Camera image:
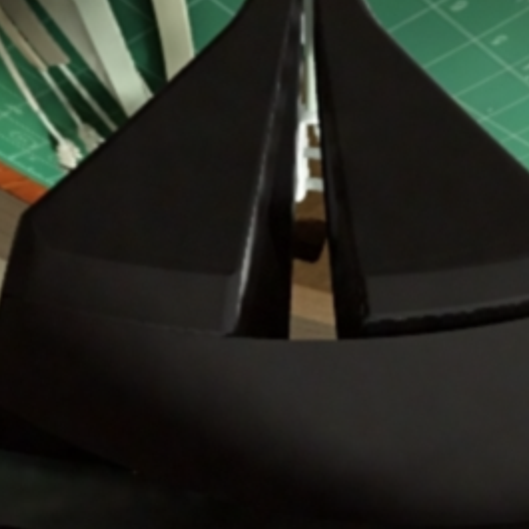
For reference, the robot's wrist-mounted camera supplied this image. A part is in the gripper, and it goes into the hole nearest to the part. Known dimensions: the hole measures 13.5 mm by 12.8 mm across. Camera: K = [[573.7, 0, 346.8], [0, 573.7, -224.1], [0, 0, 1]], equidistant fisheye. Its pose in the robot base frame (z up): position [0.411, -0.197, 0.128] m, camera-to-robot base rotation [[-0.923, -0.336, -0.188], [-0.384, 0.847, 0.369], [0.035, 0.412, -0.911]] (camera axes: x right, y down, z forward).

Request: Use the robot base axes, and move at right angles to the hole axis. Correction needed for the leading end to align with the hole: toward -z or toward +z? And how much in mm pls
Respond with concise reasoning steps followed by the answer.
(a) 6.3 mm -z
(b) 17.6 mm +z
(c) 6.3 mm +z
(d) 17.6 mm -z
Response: Move to the right ≈ -6.1 mm, along [-0.91, -0.39, -0.15]
Move further from the camera ≈ -5.4 mm, along [0.14, 0.06, -0.99]
z: -6.1 × -0.15 + -5.4 × -0.99 = 6.3 mm
=> c

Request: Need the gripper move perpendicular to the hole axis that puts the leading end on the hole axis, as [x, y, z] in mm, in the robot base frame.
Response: [4.7, 2.0, 6.3]

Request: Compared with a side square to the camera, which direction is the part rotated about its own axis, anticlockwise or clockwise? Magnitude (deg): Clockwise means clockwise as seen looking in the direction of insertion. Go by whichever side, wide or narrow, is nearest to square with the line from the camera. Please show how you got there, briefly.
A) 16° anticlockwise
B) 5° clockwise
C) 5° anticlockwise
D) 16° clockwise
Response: Across its leading end, its midline runs from (297, 191) to (338, 196)
Square to the camera, that would run from (297, 195) to (338, 192)
So it's rolled about 16° clockwise
=> D

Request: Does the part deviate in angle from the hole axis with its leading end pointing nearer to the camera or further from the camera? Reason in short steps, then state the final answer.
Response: Leading end at (318, 194)
30 mm back along its center line: (309, 117)
If it were straight, that would be at (310, 138)
The difference has a component of 23.3 px further from the camera
At about 3.84 px/mm, that's 23.3 / 3.84 = 6.1 mm
Its back end leans asin(6.1 / 30) = 12° that way, so its leading end points nearer to the camera
=> Nearer

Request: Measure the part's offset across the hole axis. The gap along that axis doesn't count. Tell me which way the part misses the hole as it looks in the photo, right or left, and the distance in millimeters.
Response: Right, 6.1 millimeters

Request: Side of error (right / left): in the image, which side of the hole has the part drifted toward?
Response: Right

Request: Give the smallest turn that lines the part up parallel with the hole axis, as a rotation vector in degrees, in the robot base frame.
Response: [-11, -5, -1]

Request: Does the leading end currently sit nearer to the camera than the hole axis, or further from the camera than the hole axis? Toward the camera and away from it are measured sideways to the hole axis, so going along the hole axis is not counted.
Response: Further
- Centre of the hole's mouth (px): (301, 237)
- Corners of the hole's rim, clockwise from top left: (286, 210), (332, 222), (317, 264), (270, 251)
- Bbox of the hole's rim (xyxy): [270, 210, 332, 264]
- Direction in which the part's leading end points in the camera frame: [0.03, 0.98, 0.22]
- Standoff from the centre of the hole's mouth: 16.9 mm
